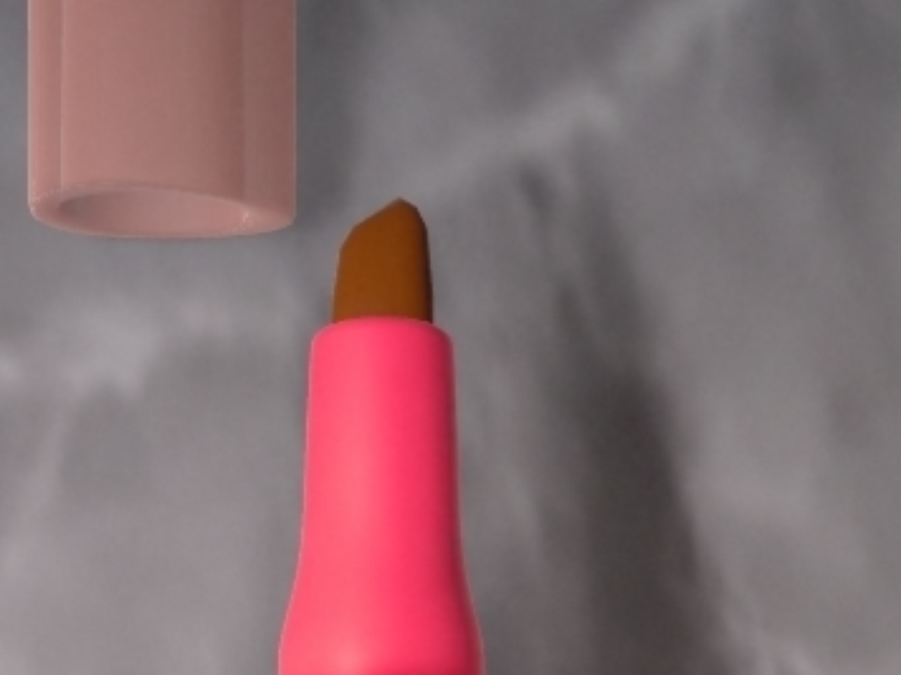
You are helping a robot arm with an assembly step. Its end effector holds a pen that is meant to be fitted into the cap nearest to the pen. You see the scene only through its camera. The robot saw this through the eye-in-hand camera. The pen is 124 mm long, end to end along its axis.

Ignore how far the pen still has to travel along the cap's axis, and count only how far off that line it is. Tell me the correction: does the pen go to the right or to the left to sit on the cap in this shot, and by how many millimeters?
To the left, 12.9 millimeters

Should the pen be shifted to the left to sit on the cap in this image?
Yes

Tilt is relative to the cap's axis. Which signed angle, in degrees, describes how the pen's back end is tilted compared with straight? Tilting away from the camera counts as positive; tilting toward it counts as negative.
-10.1°

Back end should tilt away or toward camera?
away

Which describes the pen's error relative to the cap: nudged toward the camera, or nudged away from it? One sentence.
It's nudged toward the camera.

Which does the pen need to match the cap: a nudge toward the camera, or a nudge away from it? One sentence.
It needs a nudge away from the camera.
